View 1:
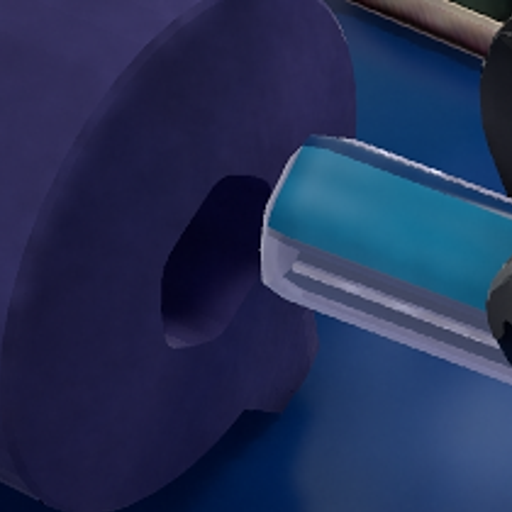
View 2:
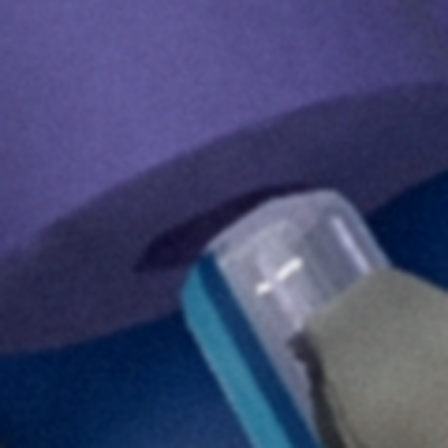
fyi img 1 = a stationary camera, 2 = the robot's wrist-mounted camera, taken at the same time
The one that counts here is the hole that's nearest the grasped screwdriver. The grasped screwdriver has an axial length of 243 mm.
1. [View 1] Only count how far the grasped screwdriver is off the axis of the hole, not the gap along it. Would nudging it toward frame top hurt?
Yes
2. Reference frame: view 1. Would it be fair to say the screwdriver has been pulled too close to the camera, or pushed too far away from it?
pushed
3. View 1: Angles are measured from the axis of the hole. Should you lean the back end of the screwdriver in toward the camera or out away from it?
toward
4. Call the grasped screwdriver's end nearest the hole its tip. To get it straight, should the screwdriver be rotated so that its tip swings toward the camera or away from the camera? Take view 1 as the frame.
Away from the camera
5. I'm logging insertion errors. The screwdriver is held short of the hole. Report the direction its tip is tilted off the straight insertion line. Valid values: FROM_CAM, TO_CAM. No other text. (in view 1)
TO_CAM
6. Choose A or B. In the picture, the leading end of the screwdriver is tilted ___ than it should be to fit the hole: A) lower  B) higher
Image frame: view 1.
A
